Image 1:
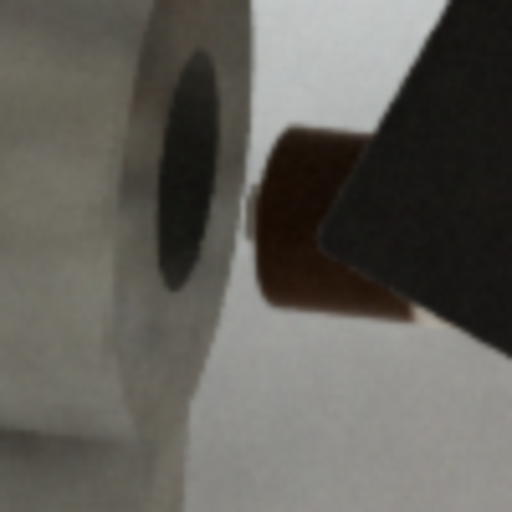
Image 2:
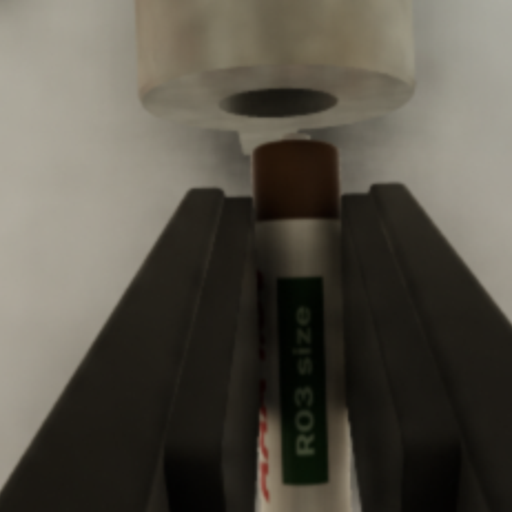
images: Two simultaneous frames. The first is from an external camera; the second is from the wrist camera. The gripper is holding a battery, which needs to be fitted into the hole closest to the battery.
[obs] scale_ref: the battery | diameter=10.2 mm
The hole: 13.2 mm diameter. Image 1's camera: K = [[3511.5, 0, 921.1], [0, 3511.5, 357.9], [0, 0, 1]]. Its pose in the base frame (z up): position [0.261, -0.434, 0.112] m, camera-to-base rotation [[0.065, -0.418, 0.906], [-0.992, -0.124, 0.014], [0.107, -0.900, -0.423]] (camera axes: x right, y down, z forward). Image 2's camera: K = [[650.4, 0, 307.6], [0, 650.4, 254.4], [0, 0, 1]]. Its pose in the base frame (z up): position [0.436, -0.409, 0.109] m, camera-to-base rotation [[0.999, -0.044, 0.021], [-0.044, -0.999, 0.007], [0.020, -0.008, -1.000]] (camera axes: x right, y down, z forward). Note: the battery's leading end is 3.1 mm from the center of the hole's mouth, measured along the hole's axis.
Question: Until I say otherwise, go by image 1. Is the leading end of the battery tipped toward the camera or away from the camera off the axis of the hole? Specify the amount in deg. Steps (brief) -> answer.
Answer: If it were straight, the battery would be seen about 78° from end-on
It's seen about 77° from end-on
Its back end leans 78 - 77 = 1° toward the camera, so its leading end points away from the camera
Answer: Away, 1°
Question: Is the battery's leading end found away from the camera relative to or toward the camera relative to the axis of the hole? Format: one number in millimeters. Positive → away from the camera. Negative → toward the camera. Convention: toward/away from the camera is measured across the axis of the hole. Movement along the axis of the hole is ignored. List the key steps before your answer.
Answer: Image 1: leading end at (251, 212), hole at (188, 170)
Image 2: leading end at (294, 136), hole at (278, 104)
Let g be the gap along the axis, d the offset away from image 1's camera, and s the offset downward in image 1
s ≈ 1.9 mm
In image 1 it looks 3.6 mm out along the axis: 0.97 g + 0.22 d = 3.6
In image 2 it looks 1.7 mm across the axis (right is positive): 0.92 d - 0.39 s = 1.7
Solving: g = 3.1 mm, d = 2.7 mm
Answer: 2.7
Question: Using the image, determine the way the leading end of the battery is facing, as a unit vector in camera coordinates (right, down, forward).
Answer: [-0.99, -0.11, 0.03]
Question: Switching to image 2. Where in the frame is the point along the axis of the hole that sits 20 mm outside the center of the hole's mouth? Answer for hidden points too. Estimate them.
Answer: (286, 284)
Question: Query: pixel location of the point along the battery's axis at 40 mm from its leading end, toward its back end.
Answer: (305, 486)
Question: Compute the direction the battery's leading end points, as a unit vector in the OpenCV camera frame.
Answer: [-0.03, -1.00, 0.03]
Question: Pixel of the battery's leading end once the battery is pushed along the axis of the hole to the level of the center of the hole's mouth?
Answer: (293, 109)
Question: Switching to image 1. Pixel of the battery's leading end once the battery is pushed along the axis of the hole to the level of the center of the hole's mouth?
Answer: (195, 206)
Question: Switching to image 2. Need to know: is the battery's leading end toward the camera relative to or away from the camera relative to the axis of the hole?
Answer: Away
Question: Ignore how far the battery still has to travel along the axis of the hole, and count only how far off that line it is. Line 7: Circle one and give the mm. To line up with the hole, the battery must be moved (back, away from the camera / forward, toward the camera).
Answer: Forward, toward the camera, 2.8 mm
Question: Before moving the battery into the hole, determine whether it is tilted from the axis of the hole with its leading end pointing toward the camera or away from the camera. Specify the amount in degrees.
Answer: Away, 1°
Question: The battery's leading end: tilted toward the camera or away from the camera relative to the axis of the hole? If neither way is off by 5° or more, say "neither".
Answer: neither
